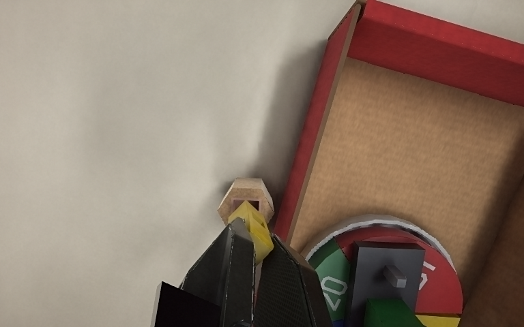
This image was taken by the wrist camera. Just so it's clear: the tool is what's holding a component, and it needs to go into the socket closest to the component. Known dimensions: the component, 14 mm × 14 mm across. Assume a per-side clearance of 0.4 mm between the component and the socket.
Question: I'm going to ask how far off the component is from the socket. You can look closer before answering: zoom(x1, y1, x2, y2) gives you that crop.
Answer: zoom(200, 170, 300, 270)
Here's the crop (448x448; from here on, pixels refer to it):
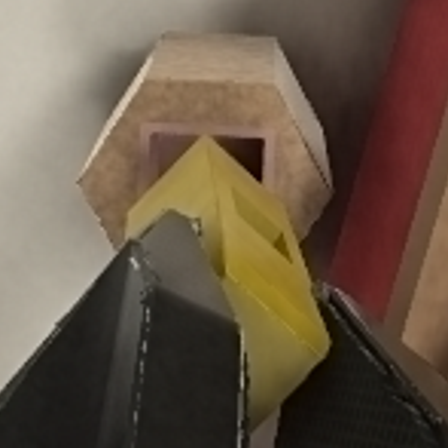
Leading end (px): (206, 209)
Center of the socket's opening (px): (205, 190)
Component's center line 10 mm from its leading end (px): (210, 240)
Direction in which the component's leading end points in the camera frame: [-0.12, -0.12, 0.99]
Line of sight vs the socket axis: 21°
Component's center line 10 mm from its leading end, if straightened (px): (201, 243)
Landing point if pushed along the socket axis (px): (208, 192)
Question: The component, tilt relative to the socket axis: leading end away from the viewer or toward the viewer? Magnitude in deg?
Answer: 3° away
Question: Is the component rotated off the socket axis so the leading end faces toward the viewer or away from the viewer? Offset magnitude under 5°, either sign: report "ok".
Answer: ok
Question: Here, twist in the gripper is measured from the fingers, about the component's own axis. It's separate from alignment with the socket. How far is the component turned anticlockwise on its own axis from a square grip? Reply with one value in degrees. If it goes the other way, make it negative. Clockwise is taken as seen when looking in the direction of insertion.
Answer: -15
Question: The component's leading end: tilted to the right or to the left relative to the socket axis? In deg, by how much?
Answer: 6° left
